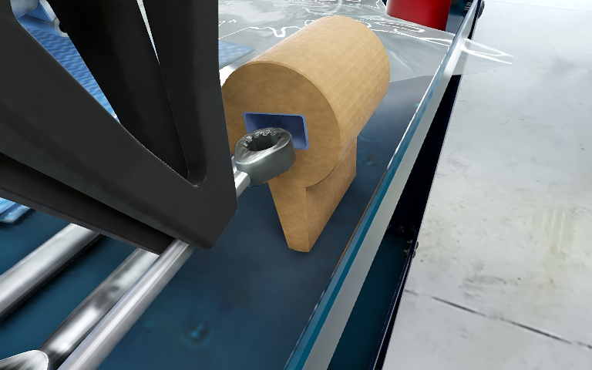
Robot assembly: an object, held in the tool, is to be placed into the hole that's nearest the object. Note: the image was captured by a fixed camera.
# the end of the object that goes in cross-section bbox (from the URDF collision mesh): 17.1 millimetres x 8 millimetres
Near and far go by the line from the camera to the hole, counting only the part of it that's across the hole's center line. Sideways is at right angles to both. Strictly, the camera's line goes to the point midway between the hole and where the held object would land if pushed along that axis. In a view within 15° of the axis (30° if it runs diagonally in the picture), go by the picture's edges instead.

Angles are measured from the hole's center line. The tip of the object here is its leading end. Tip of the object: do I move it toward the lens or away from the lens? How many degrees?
Away from the lens, 2.3°
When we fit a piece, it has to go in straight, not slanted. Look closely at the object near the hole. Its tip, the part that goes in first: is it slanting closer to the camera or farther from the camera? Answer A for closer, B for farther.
A
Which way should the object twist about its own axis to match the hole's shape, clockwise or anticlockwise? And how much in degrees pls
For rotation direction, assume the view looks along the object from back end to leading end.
1.9° clockwise
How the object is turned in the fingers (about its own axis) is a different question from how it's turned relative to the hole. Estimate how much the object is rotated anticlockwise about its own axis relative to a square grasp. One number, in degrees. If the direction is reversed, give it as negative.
-8.2
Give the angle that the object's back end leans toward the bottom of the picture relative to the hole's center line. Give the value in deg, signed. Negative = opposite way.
3.4
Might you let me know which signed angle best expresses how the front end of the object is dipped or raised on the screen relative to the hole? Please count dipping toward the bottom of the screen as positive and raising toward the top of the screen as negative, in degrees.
-3.4°
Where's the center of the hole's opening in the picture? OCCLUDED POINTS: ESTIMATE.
(275, 130)
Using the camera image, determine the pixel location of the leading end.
(278, 137)
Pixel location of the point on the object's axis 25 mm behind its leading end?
(237, 186)
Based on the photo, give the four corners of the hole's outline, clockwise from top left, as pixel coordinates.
(244, 113), (302, 116), (307, 148), (251, 144)
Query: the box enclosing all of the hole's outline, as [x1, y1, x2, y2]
[244, 113, 307, 148]
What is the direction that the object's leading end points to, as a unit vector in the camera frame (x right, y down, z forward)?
[0.40, -0.59, 0.70]
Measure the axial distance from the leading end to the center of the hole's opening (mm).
1.2
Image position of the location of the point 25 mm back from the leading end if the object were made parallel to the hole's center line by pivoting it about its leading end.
(234, 180)
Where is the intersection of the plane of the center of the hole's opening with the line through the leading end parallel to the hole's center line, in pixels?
(279, 136)
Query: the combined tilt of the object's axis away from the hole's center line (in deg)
4.1
